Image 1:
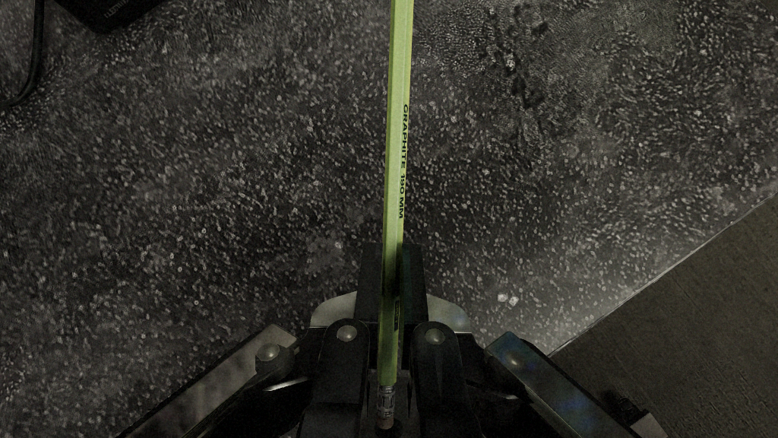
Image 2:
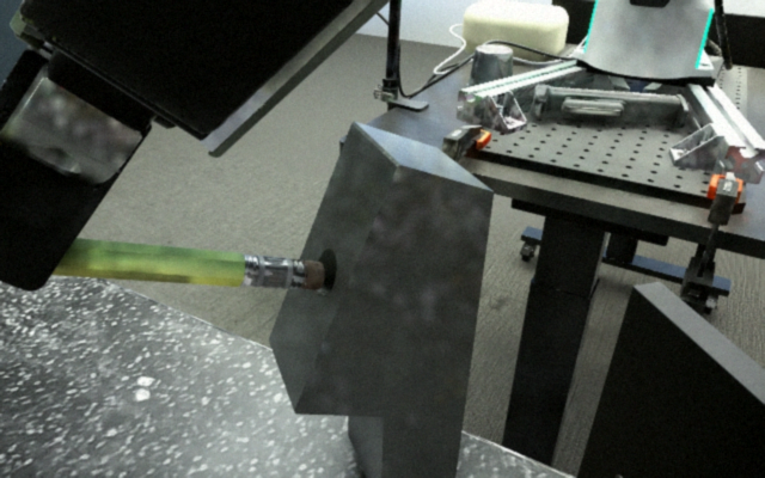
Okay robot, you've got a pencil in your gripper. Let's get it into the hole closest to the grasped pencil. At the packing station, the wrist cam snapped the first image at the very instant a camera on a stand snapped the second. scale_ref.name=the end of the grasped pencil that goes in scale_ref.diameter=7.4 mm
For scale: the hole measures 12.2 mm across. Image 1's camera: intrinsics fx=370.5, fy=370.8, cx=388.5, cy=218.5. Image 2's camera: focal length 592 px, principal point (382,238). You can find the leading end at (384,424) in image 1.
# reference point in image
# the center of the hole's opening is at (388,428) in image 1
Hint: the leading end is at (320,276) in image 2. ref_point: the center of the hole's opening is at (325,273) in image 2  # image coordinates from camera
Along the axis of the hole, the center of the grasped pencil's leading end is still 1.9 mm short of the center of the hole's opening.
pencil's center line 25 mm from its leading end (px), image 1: (387,368)
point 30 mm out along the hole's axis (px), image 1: (392,364)
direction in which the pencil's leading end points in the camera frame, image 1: [-0.04, 0.98, 0.17]
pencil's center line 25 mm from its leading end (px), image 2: (215,268)
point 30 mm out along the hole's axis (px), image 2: (202,252)
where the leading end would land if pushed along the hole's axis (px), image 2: (327,277)
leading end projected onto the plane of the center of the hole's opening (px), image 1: (384,427)

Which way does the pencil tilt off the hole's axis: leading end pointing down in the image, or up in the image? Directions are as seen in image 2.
up

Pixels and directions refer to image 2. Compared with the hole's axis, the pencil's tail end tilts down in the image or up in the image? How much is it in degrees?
4° down

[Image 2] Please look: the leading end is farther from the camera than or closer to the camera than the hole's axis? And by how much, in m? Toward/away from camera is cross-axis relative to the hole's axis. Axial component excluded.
0.0015 m closer
